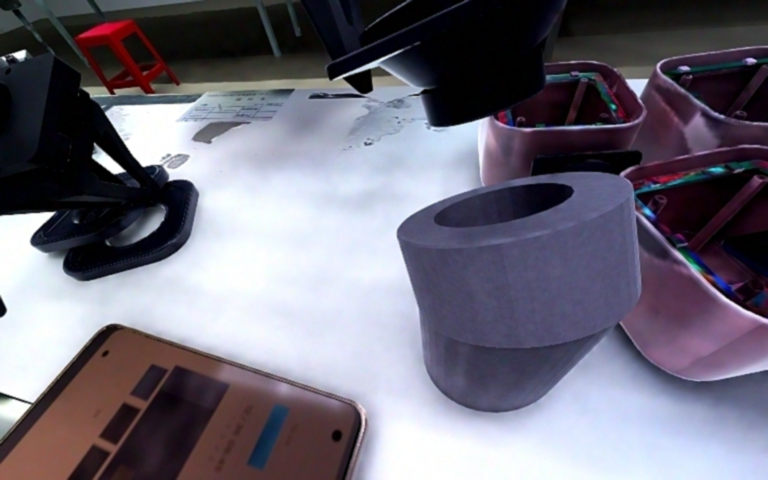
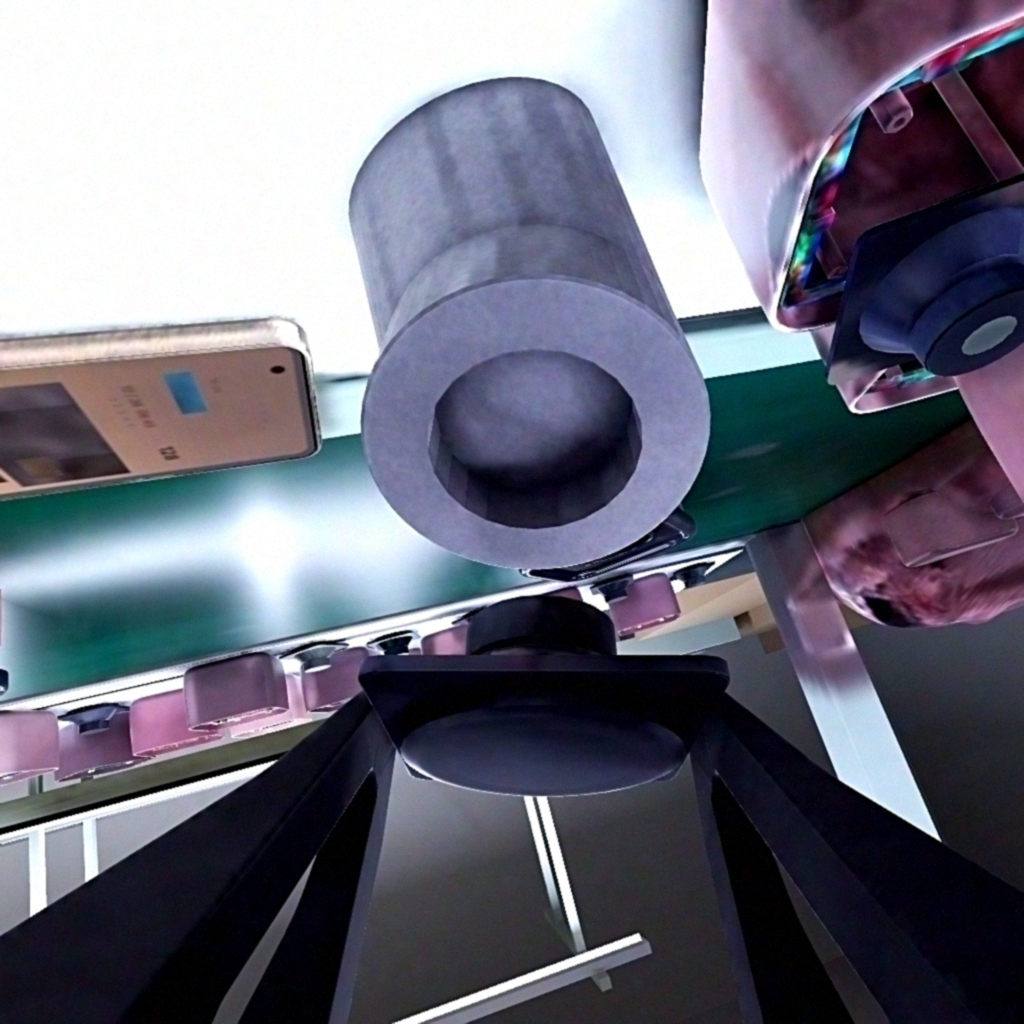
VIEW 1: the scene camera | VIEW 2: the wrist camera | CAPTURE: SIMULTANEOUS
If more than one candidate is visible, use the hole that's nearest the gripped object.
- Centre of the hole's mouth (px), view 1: [497, 203]
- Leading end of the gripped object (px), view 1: [483, 106]
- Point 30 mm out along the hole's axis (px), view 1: [478, 110]
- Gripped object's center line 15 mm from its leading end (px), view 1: [469, 38]
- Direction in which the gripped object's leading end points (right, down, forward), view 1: [0.35, 0.83, 0.44]
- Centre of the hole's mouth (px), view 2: [534, 448]
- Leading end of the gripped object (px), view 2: [540, 630]
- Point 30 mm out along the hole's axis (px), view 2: [537, 549]
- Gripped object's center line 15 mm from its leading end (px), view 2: [541, 708]
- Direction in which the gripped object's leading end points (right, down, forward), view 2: [0.02, -0.79, 0.62]
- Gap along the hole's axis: 30.1 mm
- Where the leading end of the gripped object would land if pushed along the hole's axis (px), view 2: [537, 525]
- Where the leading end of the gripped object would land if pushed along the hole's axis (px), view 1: [506, 220]
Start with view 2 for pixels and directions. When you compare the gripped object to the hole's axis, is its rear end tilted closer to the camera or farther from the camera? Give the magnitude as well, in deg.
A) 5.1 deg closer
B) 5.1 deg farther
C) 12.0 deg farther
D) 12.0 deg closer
C
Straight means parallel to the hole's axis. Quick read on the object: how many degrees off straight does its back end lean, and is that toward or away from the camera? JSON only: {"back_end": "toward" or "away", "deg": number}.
{"back_end": "away", "deg": 12.0}
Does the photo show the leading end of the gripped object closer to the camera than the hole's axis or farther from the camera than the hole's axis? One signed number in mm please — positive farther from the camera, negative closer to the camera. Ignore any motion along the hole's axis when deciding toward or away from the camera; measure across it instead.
21.0
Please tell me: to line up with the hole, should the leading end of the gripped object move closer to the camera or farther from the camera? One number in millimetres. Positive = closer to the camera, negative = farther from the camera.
21.0
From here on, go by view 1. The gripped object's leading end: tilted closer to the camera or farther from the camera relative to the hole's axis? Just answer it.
Farther
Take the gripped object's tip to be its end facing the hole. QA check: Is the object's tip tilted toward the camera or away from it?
The tip is tilted 12.1° away from the camera.
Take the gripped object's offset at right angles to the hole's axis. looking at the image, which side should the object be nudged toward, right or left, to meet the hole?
left
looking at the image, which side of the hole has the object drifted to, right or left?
right
